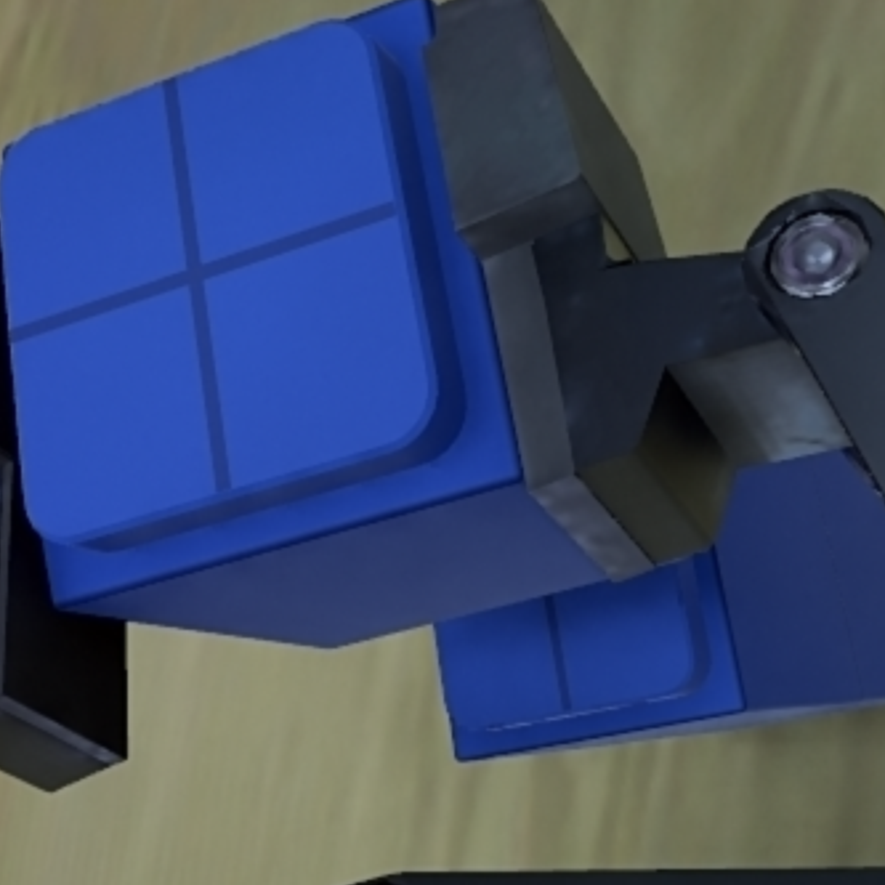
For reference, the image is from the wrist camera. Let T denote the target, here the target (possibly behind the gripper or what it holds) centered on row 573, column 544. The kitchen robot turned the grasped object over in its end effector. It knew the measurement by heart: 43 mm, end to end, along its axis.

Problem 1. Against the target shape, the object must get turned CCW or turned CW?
CW

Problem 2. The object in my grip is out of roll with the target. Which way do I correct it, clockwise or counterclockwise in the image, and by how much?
Clockwise, by 3°.

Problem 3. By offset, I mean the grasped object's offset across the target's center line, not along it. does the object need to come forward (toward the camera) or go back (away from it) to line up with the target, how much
back, 4.3 mm

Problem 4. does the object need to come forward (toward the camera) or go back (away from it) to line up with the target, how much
back, 4.3 mm

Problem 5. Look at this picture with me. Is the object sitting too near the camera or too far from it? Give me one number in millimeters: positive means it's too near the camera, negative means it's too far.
+4.3 mm

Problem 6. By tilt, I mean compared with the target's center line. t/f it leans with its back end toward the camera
true

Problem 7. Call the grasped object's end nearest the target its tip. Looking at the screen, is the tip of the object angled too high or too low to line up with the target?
Too low

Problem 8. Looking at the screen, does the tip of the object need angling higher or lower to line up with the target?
Higher

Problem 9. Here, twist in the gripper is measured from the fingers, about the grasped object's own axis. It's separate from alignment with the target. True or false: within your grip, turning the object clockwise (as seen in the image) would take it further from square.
True

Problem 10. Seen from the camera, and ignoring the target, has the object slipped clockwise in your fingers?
Yes

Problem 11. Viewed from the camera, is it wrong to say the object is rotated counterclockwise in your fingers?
Yes

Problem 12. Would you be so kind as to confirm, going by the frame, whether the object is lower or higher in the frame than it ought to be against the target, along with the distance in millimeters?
Higher, 12.6 mm
